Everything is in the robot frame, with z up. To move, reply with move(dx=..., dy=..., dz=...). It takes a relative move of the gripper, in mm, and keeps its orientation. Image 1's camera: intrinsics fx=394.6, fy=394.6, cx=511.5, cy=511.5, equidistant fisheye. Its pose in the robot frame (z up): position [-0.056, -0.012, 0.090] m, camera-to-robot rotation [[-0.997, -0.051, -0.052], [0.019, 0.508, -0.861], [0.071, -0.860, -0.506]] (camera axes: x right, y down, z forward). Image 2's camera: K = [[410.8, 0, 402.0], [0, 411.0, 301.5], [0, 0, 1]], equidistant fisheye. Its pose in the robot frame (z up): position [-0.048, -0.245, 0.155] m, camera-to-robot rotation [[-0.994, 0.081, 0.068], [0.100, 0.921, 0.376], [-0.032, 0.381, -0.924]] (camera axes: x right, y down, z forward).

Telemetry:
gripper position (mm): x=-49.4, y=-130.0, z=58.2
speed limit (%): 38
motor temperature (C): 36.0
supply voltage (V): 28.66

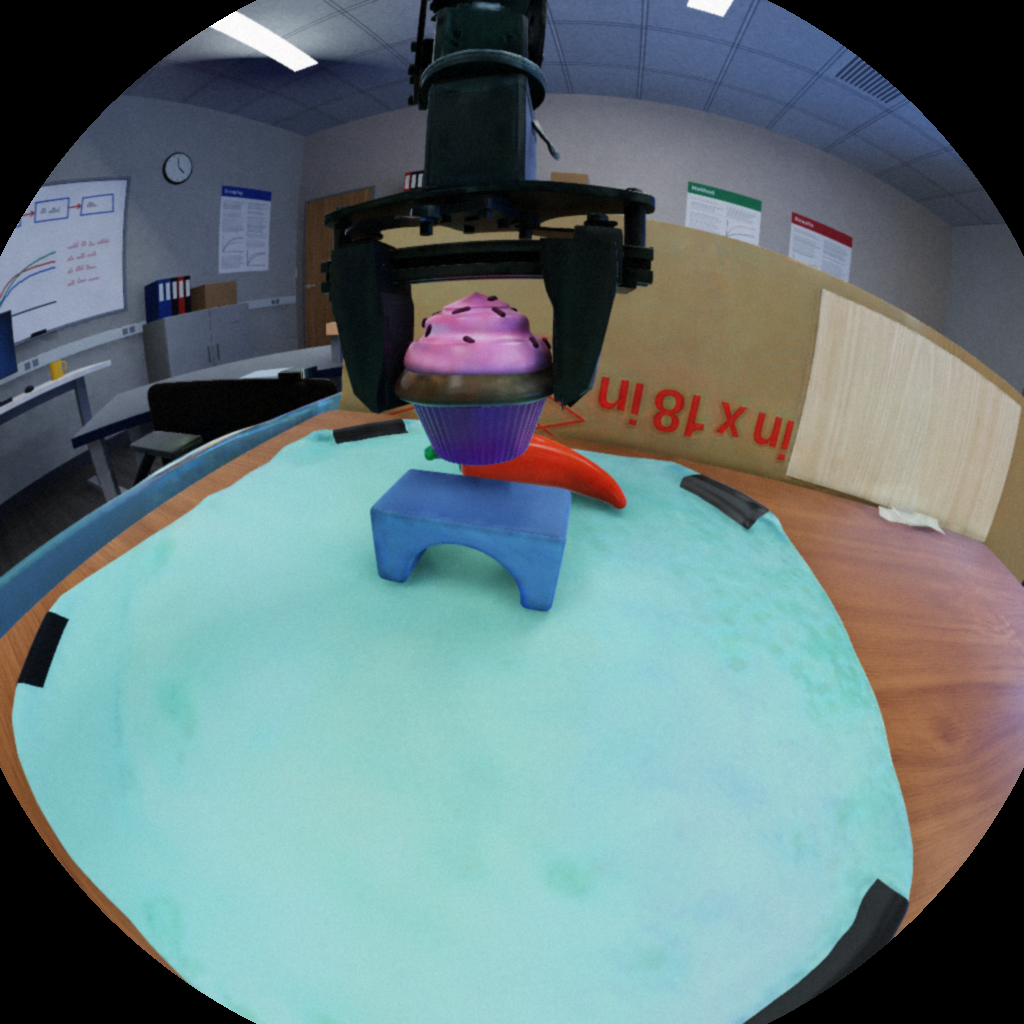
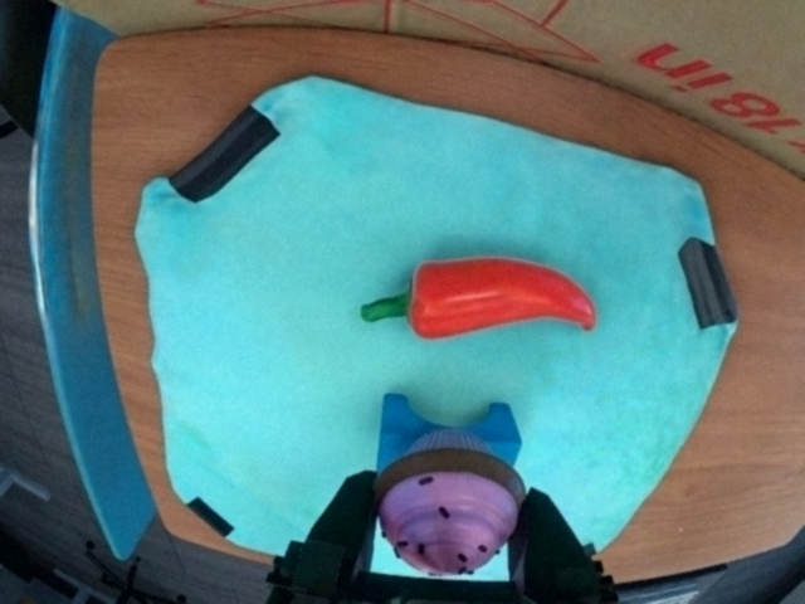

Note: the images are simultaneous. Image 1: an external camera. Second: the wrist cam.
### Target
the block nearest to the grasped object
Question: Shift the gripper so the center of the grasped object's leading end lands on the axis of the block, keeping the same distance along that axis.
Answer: move(dx=0.5, dy=14.7, dz=0.0)
